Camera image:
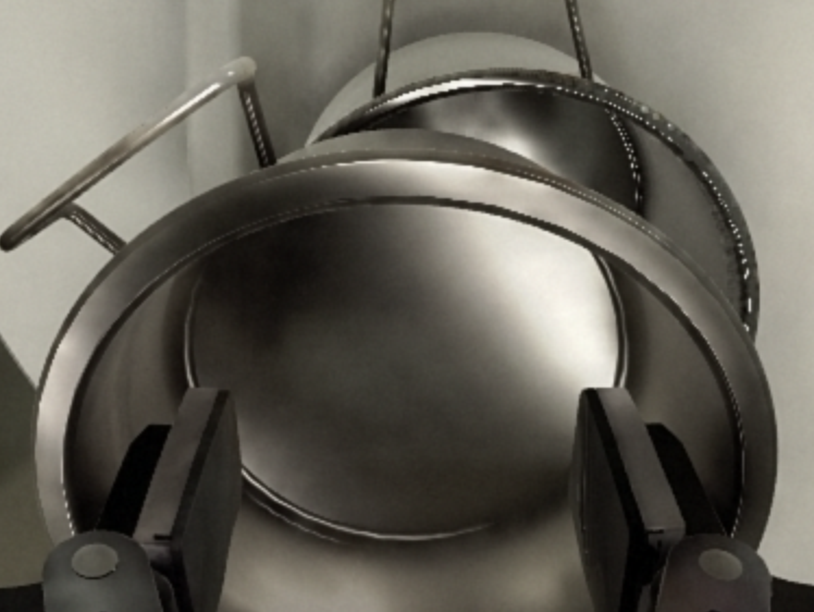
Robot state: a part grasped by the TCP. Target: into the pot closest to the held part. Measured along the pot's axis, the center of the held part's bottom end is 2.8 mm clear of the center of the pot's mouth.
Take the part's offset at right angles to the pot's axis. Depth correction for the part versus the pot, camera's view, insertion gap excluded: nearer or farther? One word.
nearer
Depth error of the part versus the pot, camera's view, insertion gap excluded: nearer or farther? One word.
farther
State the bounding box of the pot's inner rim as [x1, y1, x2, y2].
[251, 89, 743, 533]
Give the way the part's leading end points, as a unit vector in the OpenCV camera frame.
[-0.05, -0.43, 0.90]
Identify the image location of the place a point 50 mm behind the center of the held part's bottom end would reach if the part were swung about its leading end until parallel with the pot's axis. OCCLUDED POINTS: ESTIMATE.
[407, 565]
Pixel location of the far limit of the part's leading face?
[430, 543]
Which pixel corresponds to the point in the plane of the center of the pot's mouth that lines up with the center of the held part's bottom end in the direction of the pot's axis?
[404, 357]
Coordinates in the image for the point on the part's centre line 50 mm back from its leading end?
[404, 561]
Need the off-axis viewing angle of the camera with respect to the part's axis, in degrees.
30°
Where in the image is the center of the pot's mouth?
[501, 343]
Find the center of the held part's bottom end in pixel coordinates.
[405, 365]
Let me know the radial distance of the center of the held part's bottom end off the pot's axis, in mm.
17.2 mm
